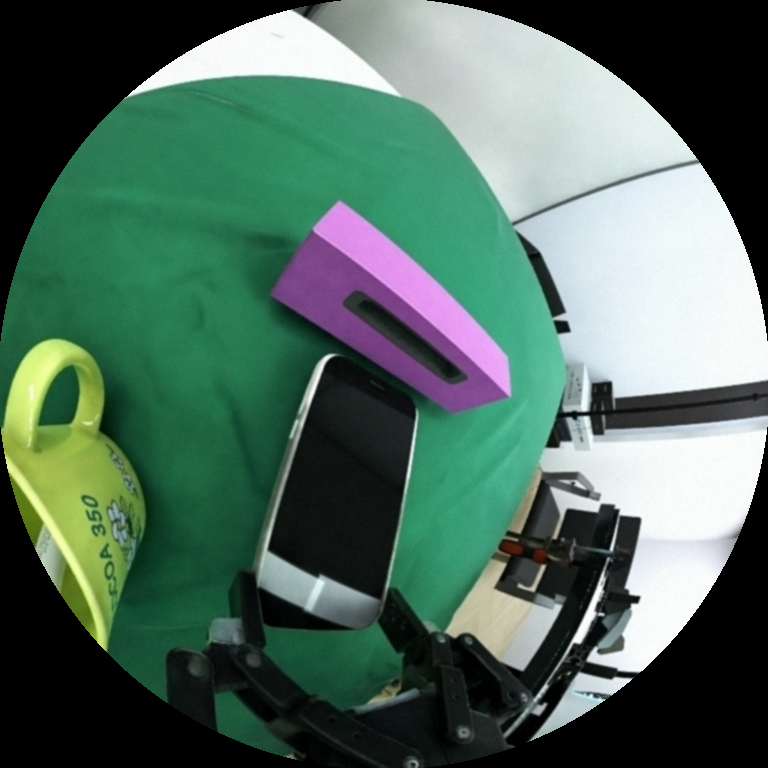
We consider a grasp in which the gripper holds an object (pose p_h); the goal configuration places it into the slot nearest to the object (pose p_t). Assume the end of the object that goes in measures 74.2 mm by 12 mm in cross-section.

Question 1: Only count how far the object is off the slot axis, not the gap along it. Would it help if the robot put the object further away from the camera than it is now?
No
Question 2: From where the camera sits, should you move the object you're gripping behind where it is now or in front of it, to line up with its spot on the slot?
In front
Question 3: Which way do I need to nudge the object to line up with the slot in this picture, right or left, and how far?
Right, 18 mm
